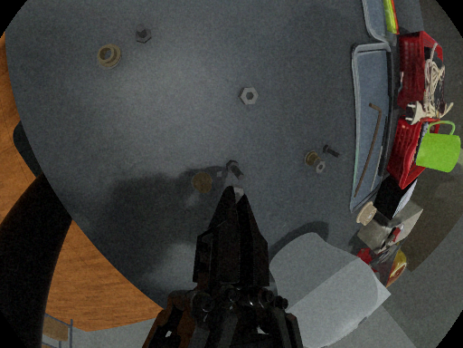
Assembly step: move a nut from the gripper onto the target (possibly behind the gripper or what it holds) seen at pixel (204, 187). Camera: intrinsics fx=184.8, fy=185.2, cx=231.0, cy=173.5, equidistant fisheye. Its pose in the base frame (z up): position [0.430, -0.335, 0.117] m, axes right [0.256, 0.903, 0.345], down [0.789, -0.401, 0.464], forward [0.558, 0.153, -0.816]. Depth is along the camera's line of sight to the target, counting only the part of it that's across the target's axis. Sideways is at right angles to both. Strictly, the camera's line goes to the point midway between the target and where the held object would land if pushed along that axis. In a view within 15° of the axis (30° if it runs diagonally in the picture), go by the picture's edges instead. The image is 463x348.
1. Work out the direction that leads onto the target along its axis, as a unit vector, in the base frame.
[0.00, 0.00, -1.00]
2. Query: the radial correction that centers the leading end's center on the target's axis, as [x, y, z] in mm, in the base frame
[-4.0, -15.9, 0.0]
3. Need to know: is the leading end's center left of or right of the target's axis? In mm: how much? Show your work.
Leading end at [233, 191], target at [204, 187]
Gap along the axis ≈ 12.3 mm
Pushed straight on, it lands at [227, 182]
Its miss has a component of 22.0 px right
Scale that way ≈ 1.42 px/mm
Offset = 22.0 / 1.42 = 15.5 mm
So: 15.5 mm right
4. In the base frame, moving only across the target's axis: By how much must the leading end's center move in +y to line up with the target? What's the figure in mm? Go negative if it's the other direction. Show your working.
Move right ≈ -15.5 mm, along [-0.09, 1.00, 0.00]
Move away from the camera ≈ -5.4 mm, along [1.00, 0.09, 0.00]
y: -15.5 × 1.0 + -5.4 × 0.09 = -16.0 mm
So: -16.0
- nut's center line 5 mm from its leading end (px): [235, 195]
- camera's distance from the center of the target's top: 12.9 cm
